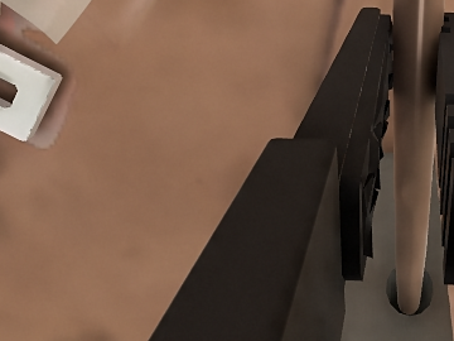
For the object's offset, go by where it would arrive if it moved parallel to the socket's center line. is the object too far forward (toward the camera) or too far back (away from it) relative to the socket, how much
too far forward, 5.4 mm
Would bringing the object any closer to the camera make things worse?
Yes
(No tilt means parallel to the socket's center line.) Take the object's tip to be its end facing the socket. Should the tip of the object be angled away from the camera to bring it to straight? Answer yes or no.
no
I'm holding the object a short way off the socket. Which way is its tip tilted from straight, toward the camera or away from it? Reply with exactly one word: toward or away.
away
